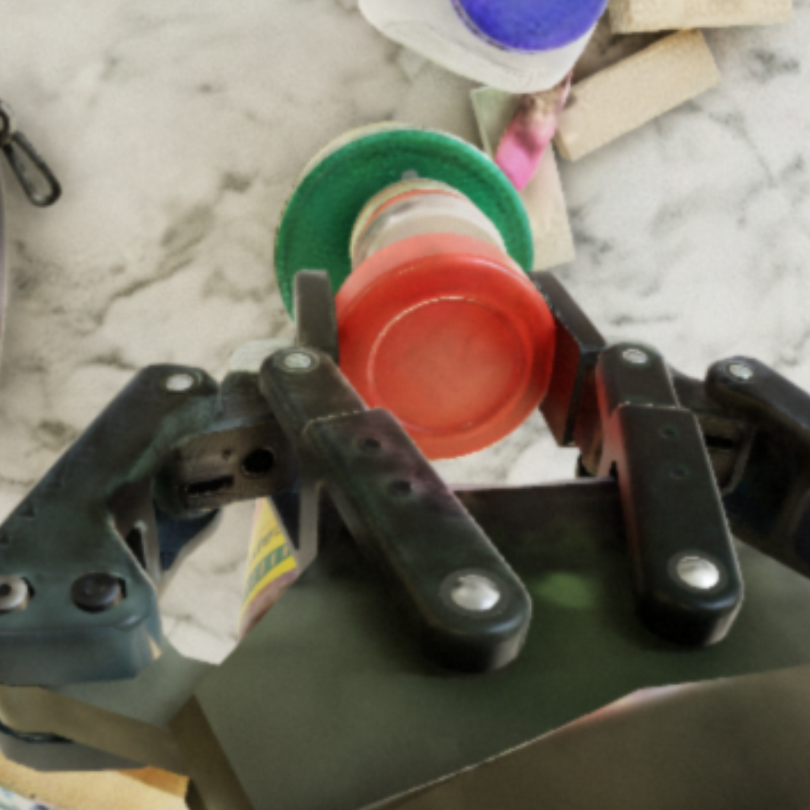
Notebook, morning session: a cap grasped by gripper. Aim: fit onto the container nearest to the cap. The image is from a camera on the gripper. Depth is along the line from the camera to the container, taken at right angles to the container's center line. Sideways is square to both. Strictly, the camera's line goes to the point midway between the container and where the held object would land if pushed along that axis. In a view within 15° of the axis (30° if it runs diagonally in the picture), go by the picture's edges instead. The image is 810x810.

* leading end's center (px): (434, 335)
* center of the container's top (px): (439, 288)
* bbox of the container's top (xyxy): [364, 214, 511, 357]
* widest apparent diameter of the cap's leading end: 217 px
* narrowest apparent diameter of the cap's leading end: 189 px
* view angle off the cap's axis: 29°
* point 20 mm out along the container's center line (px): (450, 309)
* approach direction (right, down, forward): [0.04, -0.31, 0.95]
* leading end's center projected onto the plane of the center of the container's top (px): (407, 270)
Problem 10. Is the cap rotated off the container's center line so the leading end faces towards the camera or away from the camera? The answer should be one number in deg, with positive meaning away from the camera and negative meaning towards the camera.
-9
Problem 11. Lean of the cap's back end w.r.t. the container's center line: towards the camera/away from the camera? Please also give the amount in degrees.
9° away
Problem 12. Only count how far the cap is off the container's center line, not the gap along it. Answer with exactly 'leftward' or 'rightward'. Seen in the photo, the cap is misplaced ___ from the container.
leftward
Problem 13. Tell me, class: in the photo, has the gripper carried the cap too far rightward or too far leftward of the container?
It has carried it too far leftward.
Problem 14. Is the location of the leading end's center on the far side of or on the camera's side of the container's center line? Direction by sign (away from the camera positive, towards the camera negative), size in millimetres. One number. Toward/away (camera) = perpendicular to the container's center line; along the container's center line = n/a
-8
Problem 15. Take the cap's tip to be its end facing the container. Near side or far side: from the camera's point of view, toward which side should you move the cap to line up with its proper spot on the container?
Far side
